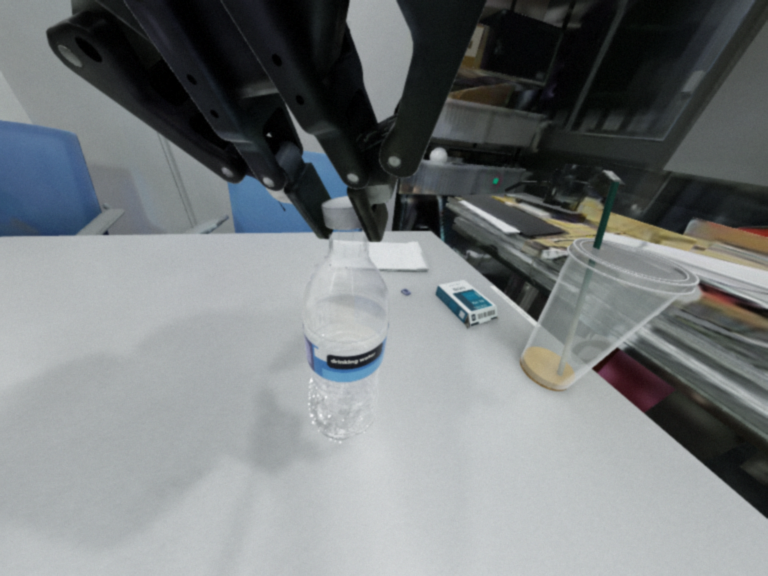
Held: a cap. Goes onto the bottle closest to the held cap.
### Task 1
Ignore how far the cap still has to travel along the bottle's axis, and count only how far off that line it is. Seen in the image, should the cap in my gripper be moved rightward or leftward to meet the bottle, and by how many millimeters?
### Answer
Leftward, 0.9 mm

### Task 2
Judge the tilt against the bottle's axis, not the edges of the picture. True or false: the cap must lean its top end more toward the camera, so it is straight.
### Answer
True

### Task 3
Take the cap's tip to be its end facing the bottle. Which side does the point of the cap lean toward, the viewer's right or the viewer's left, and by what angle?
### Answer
The viewer's right, 10°

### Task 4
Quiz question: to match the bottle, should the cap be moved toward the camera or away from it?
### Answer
Toward it

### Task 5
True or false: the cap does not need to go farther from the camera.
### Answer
True

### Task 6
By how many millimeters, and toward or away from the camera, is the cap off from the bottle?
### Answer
3.0 mm away from the camera.
